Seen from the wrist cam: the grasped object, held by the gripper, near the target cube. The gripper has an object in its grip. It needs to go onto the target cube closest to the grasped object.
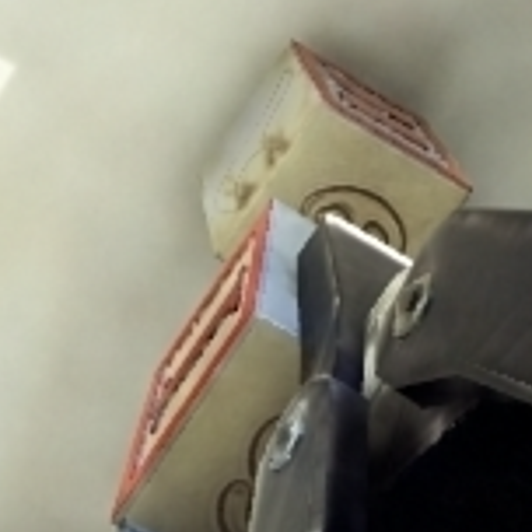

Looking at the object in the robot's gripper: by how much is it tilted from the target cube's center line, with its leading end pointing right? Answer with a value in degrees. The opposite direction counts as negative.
9.8
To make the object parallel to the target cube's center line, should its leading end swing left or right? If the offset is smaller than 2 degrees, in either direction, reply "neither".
Left
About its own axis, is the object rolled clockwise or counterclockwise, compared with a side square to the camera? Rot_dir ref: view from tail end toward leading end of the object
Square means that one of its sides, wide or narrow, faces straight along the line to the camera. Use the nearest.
Clockwise
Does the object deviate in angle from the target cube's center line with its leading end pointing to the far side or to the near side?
Far side
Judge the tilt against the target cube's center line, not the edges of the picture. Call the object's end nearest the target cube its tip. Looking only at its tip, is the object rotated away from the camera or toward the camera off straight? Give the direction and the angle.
Away from the camera, 5.1°
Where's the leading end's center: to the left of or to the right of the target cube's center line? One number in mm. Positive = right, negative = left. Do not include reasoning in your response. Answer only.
-11.0
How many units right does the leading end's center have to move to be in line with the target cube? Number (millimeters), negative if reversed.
11.0
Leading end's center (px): (310, 345)
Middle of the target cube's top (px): (347, 223)
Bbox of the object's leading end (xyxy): [149, 194, 471, 488]
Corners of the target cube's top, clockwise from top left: (323, 97), (477, 190), (370, 341), (213, 257)
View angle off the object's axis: 29.5 degrees
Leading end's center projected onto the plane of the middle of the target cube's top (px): (275, 231)
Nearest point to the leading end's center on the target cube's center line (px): (395, 333)
